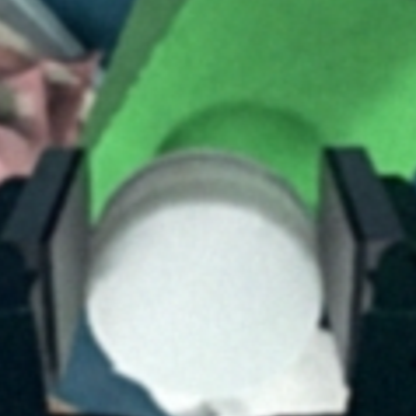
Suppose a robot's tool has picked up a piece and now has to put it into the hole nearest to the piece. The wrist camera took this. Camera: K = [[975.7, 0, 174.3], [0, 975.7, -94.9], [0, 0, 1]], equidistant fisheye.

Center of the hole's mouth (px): (243, 192)
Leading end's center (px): (204, 252)
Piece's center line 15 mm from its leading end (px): (204, 293)
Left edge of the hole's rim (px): (144, 197)
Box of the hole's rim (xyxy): [144, 99, 340, 278]
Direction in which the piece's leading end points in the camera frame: [0.03, -0.09, 1.00]
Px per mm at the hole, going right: 5.1
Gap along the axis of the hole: 31.4 mm
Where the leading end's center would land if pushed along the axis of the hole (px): (204, 183)
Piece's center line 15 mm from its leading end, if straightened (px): (204, 294)
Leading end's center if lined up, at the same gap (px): (250, 262)

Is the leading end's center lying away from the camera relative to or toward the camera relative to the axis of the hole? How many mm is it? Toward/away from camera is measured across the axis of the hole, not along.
Toward, 2.4 mm

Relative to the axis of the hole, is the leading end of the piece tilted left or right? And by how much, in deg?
Right, 0.2°

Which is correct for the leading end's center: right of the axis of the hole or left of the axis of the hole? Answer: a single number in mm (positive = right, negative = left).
-7.5
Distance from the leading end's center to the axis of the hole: 7.9 mm
